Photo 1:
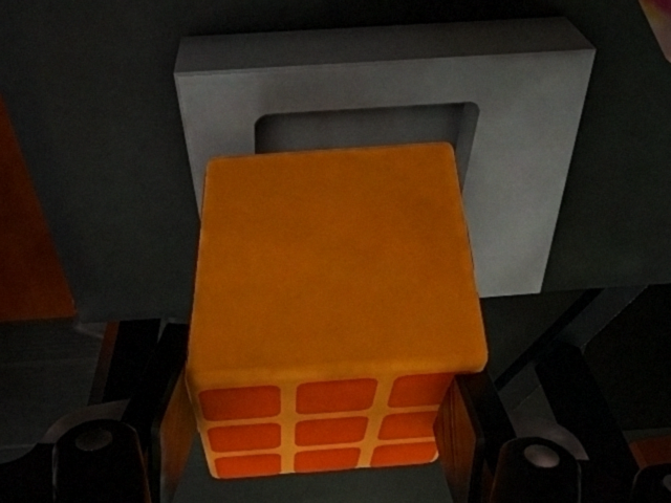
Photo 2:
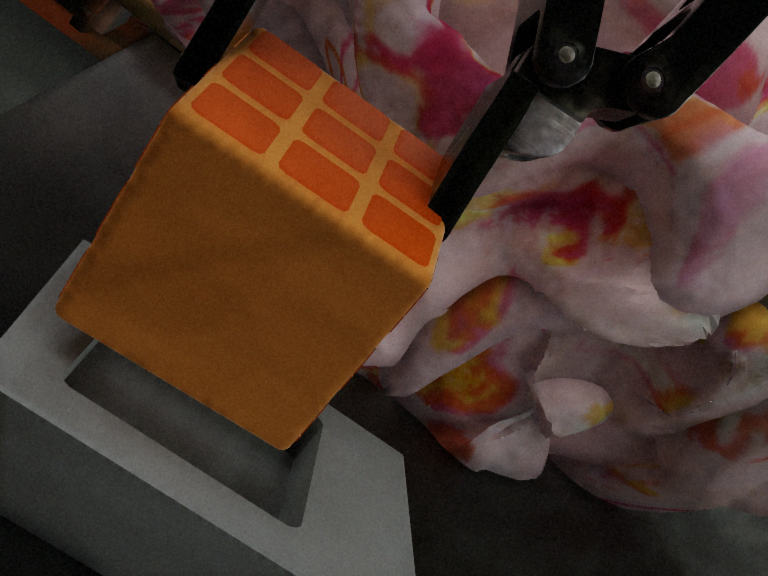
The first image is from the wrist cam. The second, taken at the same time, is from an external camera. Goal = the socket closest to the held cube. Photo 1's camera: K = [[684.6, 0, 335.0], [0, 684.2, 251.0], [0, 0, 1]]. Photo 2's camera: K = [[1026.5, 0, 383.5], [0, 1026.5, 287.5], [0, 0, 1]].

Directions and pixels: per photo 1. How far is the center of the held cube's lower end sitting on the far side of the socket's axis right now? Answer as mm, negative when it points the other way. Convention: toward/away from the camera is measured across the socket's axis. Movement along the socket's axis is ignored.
-6.0

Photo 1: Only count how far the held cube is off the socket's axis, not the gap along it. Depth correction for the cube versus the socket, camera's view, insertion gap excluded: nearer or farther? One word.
farther

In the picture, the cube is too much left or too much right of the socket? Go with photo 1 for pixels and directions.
Too much left

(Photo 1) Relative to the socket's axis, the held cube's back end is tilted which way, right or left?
left

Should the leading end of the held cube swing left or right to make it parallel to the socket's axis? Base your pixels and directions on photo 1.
left

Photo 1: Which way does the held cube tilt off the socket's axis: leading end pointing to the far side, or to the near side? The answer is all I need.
near side

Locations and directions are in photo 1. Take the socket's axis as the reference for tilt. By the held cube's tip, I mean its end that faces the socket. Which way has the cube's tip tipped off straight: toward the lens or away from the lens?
Toward the lens, by 14.4°.
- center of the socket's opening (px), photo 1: (359, 199)
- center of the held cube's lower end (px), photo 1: (324, 219)
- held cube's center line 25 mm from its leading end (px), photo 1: (331, 301)
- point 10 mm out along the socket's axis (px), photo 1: (363, 221)
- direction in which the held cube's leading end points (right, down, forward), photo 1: [-0.07, -0.81, 0.59]
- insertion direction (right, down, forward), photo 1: [-0.09, -0.63, 0.77]
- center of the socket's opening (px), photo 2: (210, 403)
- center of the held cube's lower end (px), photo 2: (210, 321)
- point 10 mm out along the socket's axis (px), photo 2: (235, 371)
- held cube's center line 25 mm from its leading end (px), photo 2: (268, 247)
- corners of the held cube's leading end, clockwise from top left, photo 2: (134, 195), (333, 324), (296, 465), (51, 318)
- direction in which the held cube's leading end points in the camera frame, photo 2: [-0.58, 0.65, 0.48]
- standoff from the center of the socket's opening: 14.6 mm
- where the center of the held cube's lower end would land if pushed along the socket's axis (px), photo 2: (174, 368)
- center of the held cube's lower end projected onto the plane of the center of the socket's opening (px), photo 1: (320, 188)
